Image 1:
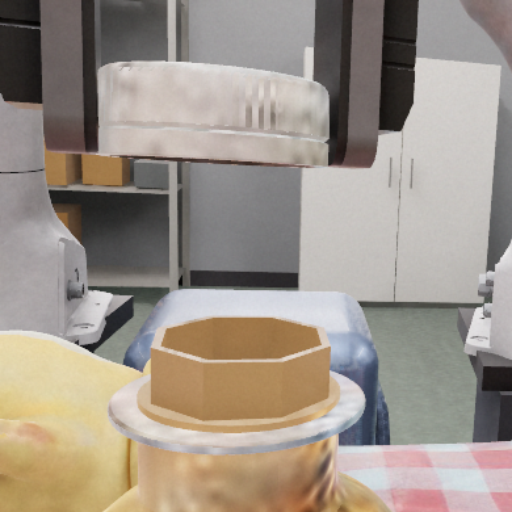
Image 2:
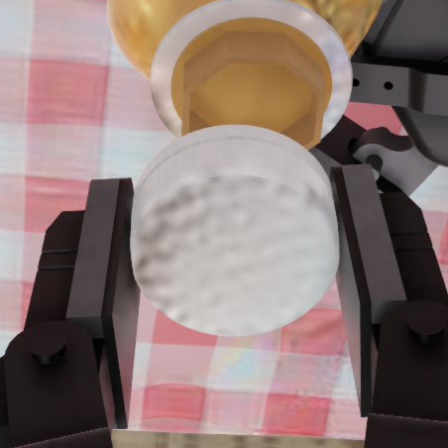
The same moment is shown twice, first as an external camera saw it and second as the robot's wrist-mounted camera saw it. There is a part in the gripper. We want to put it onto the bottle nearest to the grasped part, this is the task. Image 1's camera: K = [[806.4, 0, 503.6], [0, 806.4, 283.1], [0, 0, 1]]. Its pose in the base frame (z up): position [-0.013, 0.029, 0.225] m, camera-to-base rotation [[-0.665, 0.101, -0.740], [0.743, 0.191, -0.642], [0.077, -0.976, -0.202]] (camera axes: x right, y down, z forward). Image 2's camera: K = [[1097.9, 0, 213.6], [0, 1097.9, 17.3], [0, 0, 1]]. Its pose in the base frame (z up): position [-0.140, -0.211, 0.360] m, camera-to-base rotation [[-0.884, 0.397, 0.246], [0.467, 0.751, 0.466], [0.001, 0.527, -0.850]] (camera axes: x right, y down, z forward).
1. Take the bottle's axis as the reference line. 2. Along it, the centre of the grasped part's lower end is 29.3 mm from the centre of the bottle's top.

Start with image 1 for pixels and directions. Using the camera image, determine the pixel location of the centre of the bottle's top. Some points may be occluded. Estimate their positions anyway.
[243, 336]
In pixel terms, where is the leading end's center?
[216, 161]
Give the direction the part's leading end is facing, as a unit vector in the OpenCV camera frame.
[-0.05, 0.99, 0.11]
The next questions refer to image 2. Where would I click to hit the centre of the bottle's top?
[252, 117]
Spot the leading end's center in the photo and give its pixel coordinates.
[233, 210]
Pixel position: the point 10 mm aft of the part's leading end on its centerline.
[234, 245]
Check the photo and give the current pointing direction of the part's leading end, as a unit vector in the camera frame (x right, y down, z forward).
[-0.01, -0.44, 0.90]
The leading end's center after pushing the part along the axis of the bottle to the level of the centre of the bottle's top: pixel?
[231, 110]
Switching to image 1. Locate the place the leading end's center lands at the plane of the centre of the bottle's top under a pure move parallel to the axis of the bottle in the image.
[216, 334]
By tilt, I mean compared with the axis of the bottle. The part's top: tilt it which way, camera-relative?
Toward the camera.
